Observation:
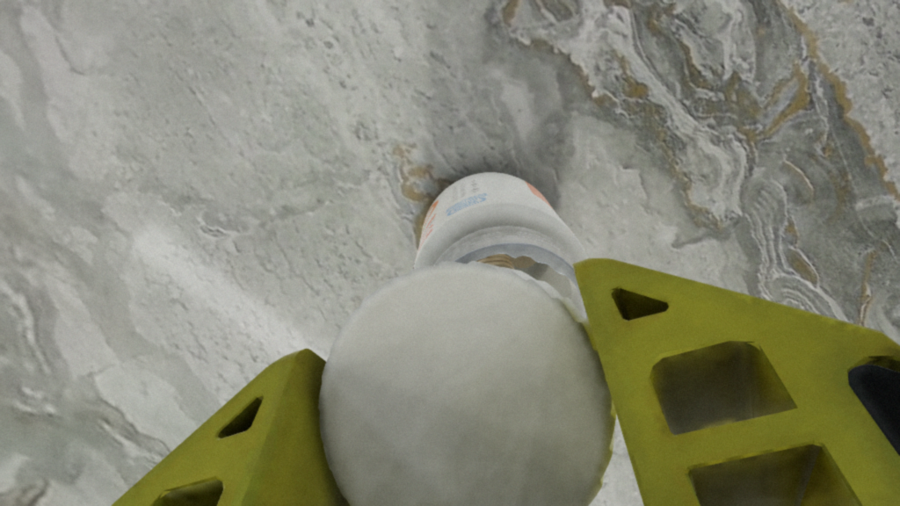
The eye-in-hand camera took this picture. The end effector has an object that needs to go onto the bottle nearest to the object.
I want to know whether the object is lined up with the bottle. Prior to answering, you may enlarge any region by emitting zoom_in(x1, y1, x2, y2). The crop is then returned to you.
zoom_in(280, 86, 700, 506)
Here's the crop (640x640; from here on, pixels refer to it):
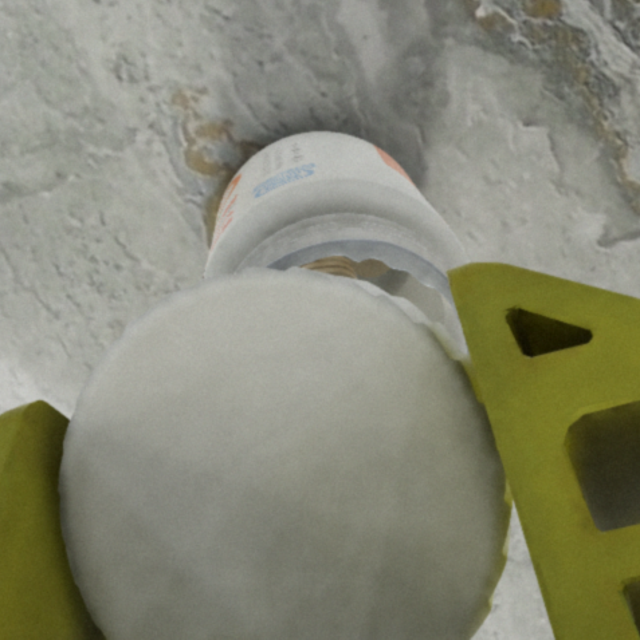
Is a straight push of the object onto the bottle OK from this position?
Not yet. Swing the object's back end 11° right and 21° away from the camera, pivoting on its leading end. Shift the object 7.0 mm right and 1.7 mm away from the camera. Then slide it straight on.
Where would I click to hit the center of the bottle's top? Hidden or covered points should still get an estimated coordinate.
(350, 368)
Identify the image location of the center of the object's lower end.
(305, 474)
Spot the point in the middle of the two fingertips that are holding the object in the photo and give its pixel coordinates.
(253, 362)
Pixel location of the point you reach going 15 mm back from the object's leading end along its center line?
(268, 499)
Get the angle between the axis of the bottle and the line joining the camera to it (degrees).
22°
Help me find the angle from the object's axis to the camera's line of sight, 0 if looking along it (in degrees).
15°
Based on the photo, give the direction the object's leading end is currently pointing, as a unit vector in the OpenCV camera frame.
[0.26, 0.08, 0.96]
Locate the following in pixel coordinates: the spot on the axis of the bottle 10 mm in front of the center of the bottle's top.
(356, 398)
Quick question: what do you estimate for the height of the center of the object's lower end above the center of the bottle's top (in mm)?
31.0 mm
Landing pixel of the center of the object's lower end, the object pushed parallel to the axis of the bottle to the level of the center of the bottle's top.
(296, 364)
